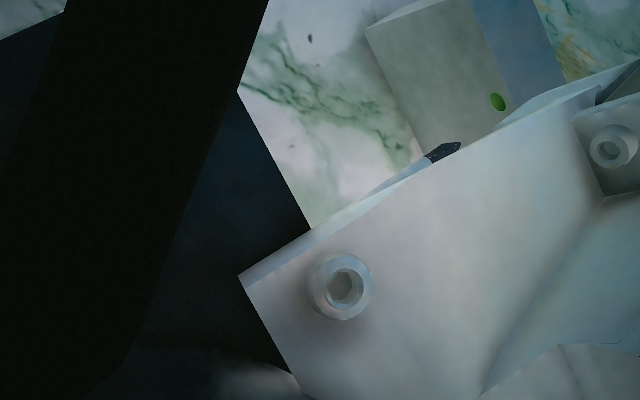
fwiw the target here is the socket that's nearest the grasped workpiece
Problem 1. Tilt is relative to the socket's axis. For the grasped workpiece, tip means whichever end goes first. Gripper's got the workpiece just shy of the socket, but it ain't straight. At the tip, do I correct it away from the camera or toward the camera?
Toward
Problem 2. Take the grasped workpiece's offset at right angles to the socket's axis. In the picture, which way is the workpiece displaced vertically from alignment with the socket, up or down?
Down
